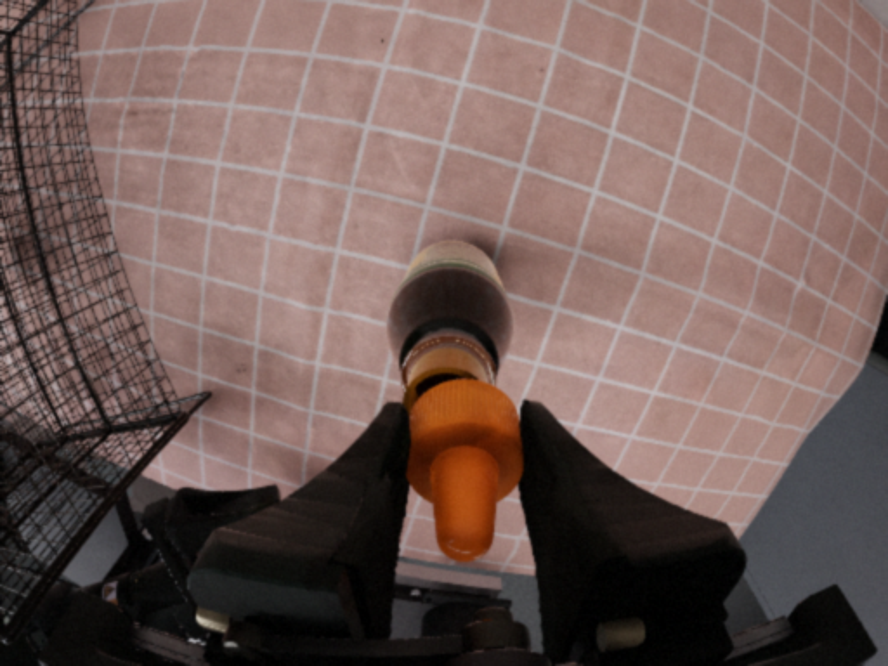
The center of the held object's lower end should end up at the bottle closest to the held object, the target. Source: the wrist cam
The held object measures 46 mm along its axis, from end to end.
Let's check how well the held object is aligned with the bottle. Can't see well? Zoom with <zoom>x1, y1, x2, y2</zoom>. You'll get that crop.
<zoom>320, 330, 610, 620</zoom>
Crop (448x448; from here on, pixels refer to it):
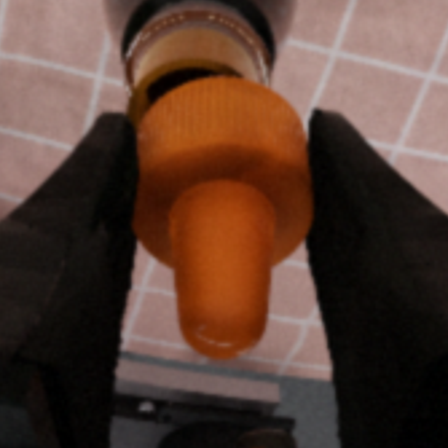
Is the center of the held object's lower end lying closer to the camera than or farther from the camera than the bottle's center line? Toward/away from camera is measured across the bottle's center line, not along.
Farther
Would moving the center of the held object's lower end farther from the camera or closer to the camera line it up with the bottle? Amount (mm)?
4 mm closer
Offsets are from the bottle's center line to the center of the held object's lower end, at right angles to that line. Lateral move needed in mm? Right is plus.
-5 mm
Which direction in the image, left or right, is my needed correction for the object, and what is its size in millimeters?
Left, 5 mm
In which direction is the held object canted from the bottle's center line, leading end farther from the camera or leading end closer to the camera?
Closer
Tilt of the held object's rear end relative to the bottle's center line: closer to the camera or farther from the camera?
Farther
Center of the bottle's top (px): (194, 120)
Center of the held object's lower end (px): (221, 149)
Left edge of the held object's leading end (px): (135, 148)
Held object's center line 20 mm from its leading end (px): (223, 221)
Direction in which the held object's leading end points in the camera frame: [0.02, -0.38, 0.92]
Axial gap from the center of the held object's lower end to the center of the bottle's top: 3 mm
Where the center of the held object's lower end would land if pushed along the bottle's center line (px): (221, 140)
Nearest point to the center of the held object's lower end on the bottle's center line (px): (193, 129)
